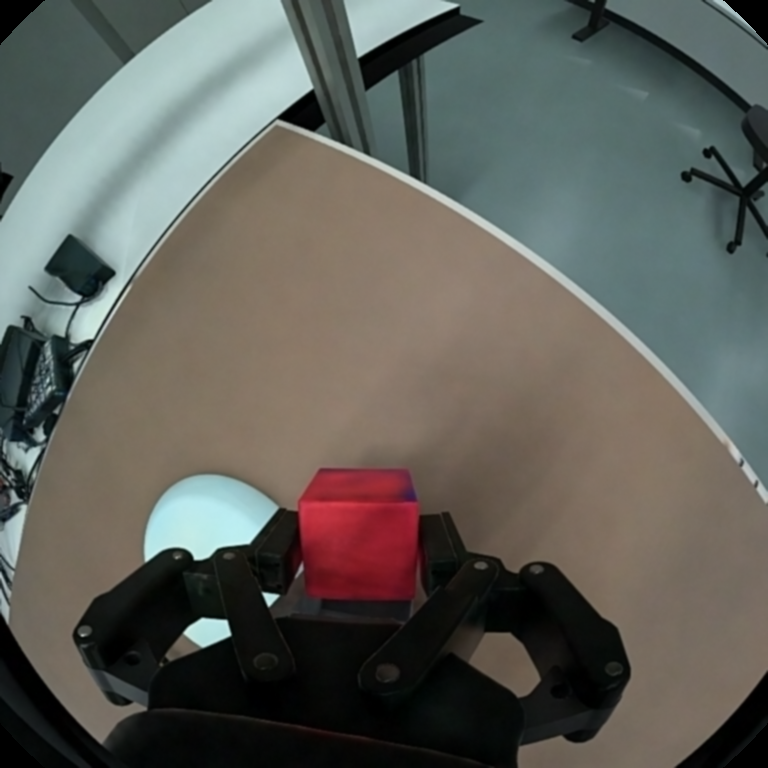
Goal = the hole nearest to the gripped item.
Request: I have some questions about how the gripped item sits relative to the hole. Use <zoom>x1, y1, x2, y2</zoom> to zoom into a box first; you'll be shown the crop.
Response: <zoom>240, 460, 470, 690</zoom>
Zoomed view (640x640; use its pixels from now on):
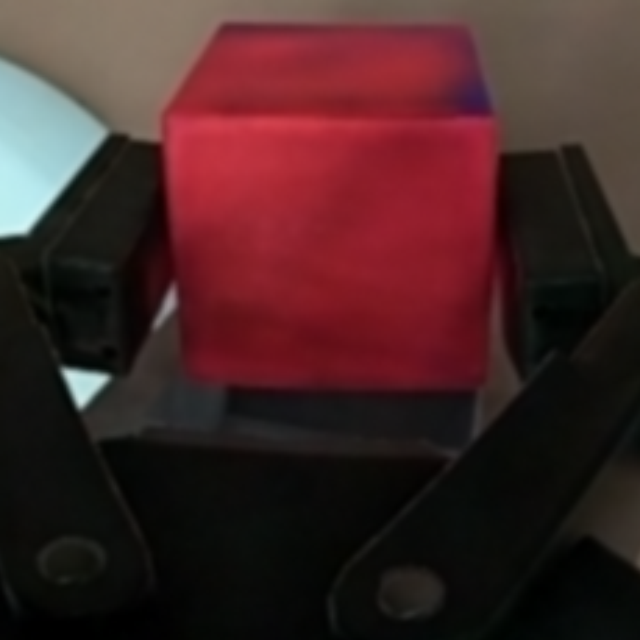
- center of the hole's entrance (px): x=333, y=378
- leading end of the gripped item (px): x=342, y=313
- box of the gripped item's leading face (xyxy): [183, 245, 488, 392]
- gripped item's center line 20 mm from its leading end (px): x=339, y=219
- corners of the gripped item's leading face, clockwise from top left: x=230, y=245, x=468, y=248, x=488, y=392, x=183, y=385
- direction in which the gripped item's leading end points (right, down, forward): [0.00, 1.00, 0.03]
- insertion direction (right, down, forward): [-0.09, 0.99, -0.12]
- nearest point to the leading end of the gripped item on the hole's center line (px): x=338, y=328
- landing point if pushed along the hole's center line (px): x=337, y=362

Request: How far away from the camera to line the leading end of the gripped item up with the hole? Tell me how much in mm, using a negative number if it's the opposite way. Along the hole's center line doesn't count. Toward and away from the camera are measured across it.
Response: -7.2

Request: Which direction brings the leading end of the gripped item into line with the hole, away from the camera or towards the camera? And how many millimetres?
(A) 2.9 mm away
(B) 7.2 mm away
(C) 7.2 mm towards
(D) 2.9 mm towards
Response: C

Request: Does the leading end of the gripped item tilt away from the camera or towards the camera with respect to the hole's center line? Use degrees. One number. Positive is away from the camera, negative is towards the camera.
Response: 8.8

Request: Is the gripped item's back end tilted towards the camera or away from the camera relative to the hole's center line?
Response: towards

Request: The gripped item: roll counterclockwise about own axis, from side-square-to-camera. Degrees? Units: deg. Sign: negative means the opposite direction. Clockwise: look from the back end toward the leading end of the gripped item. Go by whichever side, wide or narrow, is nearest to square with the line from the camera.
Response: -3.7

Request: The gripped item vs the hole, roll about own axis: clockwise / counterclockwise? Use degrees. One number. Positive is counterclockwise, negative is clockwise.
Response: 6.9

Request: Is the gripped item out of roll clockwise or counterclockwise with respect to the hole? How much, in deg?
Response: 6.9° counterclockwise
